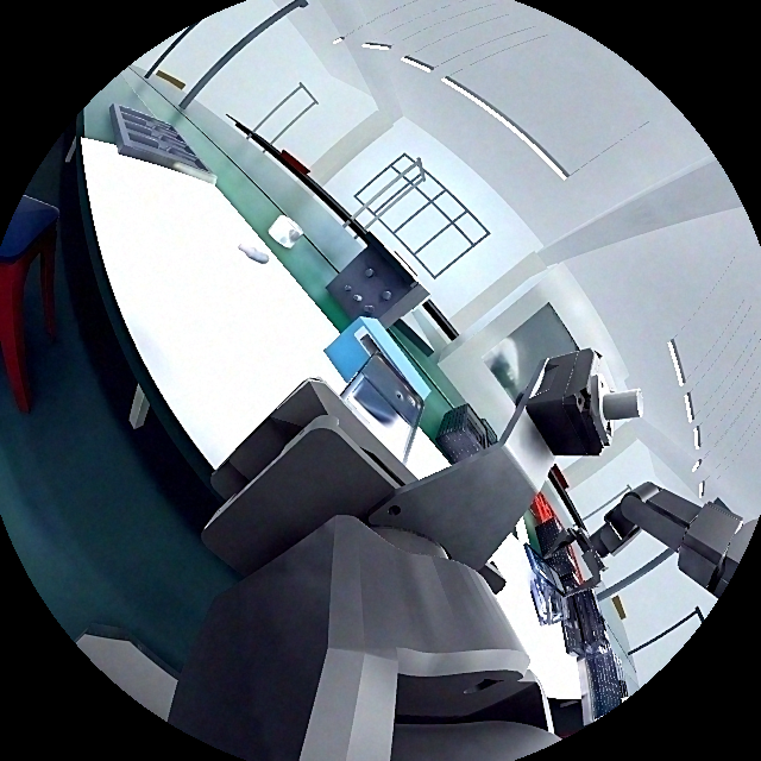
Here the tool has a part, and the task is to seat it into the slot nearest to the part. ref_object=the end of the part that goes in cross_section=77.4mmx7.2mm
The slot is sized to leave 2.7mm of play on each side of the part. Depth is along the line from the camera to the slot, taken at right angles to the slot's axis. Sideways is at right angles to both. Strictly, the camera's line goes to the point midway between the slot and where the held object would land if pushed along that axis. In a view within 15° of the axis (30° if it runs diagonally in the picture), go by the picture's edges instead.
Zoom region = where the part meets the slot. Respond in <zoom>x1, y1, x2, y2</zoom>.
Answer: <zoom>320, 290, 460, 430</zoom>
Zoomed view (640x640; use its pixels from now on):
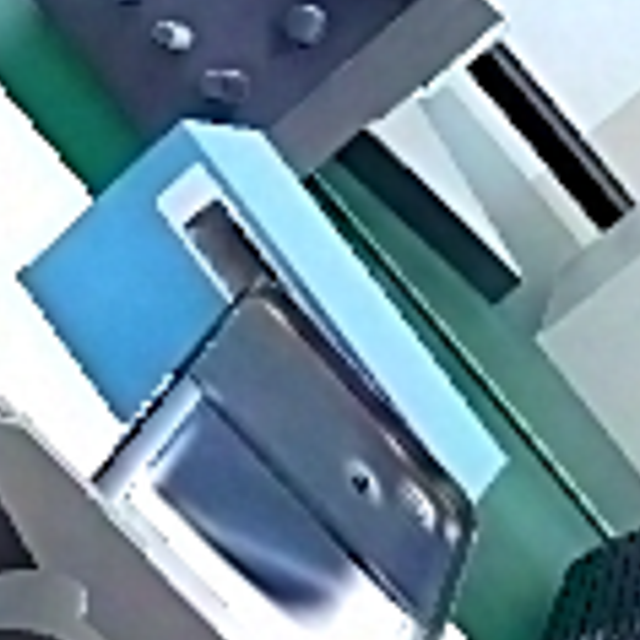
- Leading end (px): (368, 399)
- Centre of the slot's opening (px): (298, 344)
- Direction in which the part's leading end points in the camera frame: [0.29, -0.45, 0.85]
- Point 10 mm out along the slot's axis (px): (285, 349)
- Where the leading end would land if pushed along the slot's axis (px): (379, 392)

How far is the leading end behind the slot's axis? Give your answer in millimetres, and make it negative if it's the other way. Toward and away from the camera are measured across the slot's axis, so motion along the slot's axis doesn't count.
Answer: -14

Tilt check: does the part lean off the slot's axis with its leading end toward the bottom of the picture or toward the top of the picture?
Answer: Up

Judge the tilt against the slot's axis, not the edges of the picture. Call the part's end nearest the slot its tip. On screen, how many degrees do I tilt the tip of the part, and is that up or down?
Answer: 16°, down
